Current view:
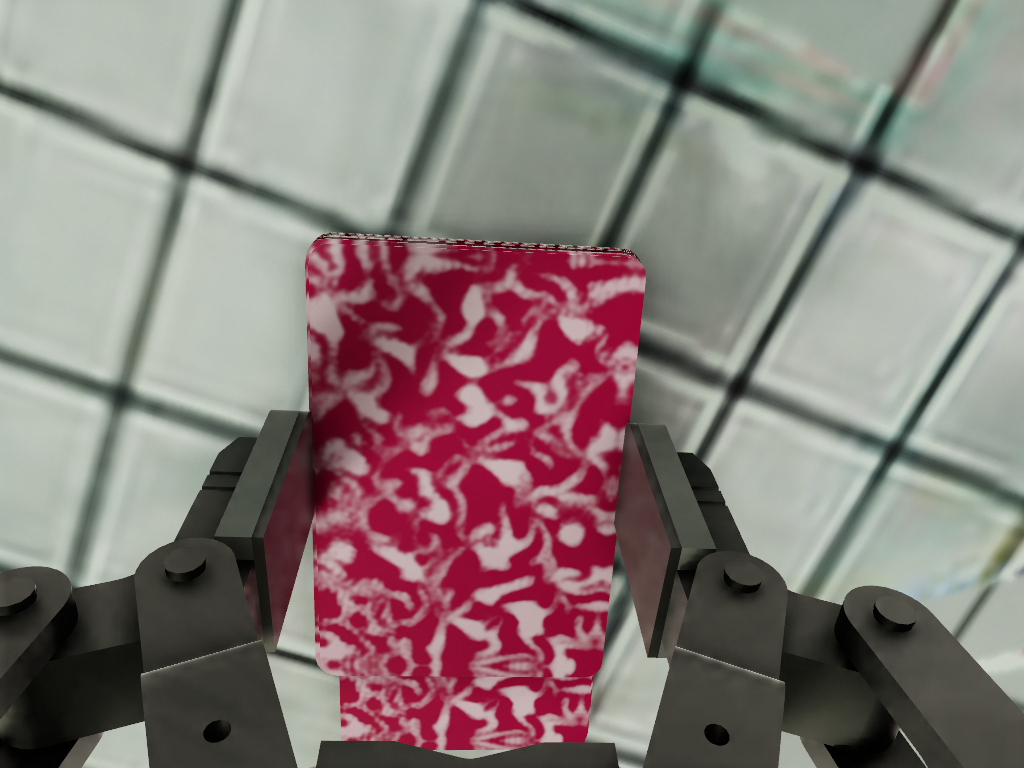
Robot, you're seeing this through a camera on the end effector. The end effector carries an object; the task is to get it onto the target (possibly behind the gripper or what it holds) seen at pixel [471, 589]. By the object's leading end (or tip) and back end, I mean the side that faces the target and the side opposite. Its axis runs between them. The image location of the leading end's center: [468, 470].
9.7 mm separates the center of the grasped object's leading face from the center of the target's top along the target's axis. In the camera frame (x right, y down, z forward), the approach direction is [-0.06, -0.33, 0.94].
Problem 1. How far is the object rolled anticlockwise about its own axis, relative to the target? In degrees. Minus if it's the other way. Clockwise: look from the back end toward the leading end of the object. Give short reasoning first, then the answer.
Across its leading end, its midline runs from [315, 465] to [616, 475]
Matched to the target, that would run from [315, 467] to [616, 473]
So it's rolled about 1° clockwise
=> -1
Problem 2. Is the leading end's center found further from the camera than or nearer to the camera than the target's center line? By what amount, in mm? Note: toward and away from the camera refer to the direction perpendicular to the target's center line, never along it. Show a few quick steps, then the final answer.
Leading end at [468, 470], target at [471, 589]
Gap along the axis ≈ 9.7 mm
Pushed straight on, it lands at [467, 449]
Its miss has a component of 139.4 px nearer to the camera
Scale that way ≈ 4.22 px/mm
Offset = 139.4 / 4.22 = 33.0 mm
=> Nearer, 33.0 mm
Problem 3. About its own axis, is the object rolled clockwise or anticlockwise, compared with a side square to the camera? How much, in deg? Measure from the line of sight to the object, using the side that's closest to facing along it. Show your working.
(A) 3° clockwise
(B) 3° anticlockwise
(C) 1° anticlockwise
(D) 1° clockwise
Across its leading end, its midline runs from [315, 465] to [616, 475]
Square to the camera, that would run from [316, 472] to [616, 468]
So it's rolled about 3° clockwise
=> A
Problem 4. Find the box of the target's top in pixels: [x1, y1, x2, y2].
[329, 393, 623, 751]
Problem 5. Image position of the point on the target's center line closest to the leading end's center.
[471, 616]
